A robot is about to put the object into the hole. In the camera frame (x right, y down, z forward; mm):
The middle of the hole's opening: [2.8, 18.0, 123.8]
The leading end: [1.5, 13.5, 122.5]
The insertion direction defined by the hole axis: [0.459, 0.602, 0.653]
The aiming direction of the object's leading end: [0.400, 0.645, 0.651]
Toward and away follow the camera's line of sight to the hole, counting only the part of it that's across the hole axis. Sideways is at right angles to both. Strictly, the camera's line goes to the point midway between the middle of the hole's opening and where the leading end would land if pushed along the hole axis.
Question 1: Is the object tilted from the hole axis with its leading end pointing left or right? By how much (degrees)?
Left, 4°

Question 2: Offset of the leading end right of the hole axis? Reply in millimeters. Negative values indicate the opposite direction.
1.8

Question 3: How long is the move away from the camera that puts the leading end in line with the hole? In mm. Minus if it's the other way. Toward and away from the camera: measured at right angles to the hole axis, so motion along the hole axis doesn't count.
-1.7
